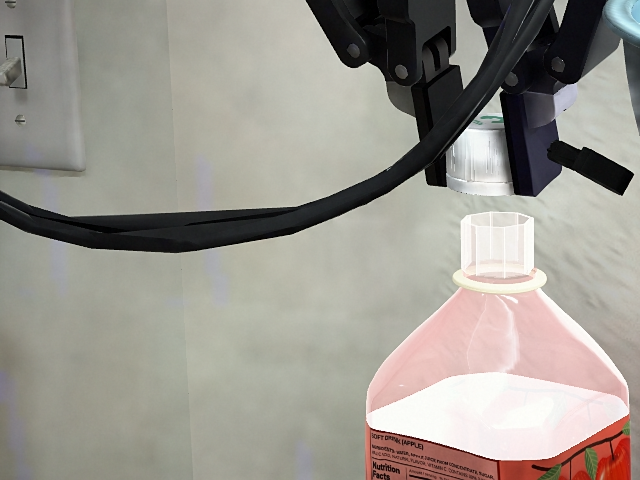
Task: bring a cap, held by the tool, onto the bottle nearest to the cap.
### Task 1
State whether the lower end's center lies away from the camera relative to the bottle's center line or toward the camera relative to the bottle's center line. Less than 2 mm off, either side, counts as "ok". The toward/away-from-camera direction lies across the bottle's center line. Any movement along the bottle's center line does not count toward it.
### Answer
toward
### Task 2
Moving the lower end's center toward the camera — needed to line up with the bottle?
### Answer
no
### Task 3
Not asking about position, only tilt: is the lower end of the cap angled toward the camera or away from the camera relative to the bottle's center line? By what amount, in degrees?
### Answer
0.1° toward
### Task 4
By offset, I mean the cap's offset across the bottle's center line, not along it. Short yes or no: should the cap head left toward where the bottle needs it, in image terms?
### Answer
No
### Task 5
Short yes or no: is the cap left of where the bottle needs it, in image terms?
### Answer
Yes
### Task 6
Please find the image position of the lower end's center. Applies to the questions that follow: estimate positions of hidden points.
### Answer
(493, 187)
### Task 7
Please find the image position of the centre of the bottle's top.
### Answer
(497, 219)
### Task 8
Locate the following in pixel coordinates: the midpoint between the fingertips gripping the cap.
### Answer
(495, 180)
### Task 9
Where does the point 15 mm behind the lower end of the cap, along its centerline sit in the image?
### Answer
(492, 144)
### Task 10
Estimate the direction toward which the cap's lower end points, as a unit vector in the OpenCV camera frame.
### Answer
[0.04, 0.97, 0.24]
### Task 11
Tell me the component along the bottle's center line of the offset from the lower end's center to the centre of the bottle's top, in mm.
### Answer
12.3
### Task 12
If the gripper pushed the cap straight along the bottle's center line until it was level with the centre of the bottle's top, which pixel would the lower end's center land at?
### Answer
(493, 222)
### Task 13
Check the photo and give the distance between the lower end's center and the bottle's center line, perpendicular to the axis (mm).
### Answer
4.0
